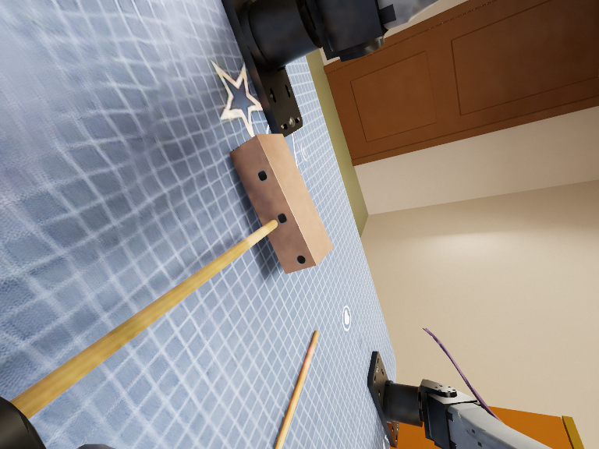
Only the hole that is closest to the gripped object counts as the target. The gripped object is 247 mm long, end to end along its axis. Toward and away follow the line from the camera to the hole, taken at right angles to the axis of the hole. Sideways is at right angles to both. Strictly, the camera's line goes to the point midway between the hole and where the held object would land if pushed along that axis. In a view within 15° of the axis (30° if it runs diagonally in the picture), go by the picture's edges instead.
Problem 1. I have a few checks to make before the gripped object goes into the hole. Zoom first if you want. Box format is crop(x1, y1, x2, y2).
crop(210, 160, 310, 260)
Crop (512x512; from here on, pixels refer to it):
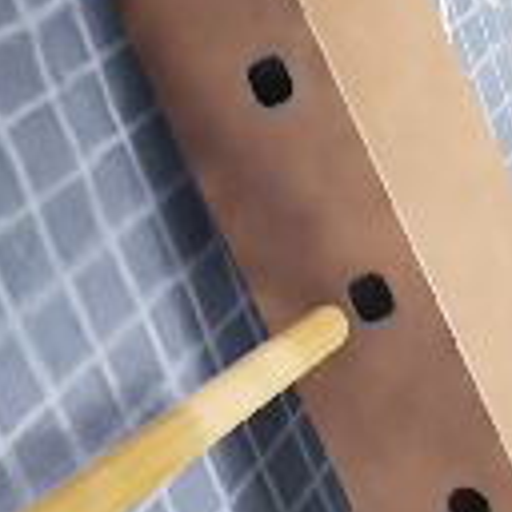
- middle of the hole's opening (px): (371, 298)
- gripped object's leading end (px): (331, 323)
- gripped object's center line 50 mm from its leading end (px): (195, 422)
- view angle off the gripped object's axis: 26 degrees
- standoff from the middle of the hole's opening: 11 mm
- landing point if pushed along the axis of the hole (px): (363, 305)
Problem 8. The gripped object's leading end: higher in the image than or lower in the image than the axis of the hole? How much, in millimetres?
0 mm
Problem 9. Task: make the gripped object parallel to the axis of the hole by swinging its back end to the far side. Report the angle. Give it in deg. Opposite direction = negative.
+10
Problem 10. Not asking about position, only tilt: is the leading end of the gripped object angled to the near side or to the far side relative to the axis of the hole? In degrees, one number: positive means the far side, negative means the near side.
+10
